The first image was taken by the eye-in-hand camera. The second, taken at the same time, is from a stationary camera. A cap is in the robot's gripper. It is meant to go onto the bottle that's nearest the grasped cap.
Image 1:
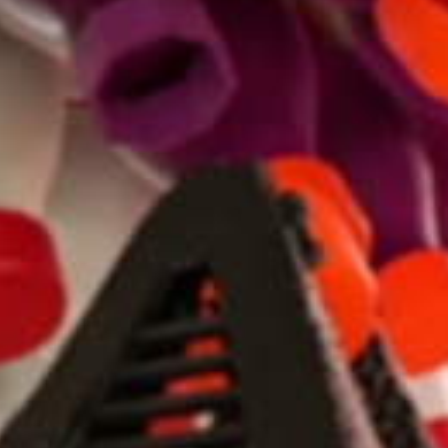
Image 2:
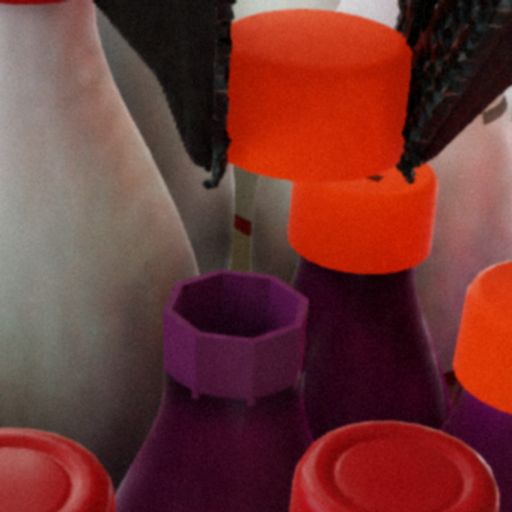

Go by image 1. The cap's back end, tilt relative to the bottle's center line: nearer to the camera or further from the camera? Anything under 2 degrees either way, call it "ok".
ok
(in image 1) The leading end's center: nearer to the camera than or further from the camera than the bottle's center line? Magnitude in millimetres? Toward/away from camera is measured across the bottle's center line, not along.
further, 10.1 mm
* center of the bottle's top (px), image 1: (162, 91)
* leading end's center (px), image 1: (243, 262)
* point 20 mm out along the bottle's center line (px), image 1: (202, 173)
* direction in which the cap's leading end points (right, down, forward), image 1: [-0.29, -0.72, 0.64]
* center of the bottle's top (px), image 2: (236, 304)
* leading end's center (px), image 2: (308, 140)
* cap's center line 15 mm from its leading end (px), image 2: (314, 42)
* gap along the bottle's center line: 29.8 mm
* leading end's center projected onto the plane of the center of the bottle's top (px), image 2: (296, 311)
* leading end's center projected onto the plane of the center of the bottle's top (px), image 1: (182, 134)
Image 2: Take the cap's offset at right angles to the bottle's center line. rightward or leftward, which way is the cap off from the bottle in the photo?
rightward
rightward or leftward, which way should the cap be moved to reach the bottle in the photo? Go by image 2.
leftward
